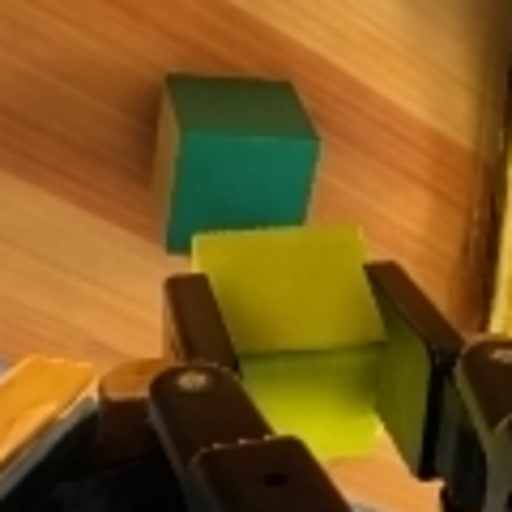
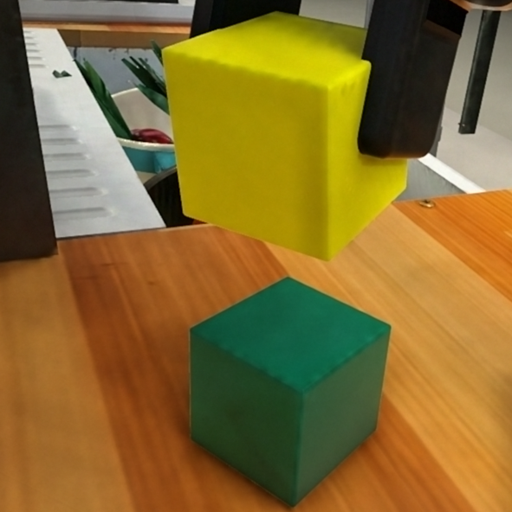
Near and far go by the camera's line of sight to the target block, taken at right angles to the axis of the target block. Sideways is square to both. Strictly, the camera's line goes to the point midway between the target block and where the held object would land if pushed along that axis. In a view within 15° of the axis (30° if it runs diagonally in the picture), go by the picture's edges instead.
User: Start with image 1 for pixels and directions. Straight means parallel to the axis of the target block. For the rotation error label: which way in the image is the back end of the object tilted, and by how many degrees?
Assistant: Left, 3°

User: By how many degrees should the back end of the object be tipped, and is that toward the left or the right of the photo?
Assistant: 3°, toward the right.

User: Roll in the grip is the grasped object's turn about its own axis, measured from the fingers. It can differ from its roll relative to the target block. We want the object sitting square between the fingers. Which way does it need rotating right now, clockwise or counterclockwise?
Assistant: It needs rotating clockwise, by 2°.

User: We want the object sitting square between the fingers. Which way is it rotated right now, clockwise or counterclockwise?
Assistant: Right now it's rotated counterclockwise, by 2°.

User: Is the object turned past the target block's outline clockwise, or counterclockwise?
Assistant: counterclockwise

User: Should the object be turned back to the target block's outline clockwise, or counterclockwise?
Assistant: clockwise

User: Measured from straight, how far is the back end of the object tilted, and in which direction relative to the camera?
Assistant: 6°, away from the camera

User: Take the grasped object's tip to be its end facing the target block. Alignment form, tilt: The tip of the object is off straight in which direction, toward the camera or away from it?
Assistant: The tip is off straight by 6° toward the camera.

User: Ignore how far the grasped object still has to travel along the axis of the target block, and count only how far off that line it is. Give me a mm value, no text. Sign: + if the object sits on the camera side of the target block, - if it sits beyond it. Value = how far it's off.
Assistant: -1.9
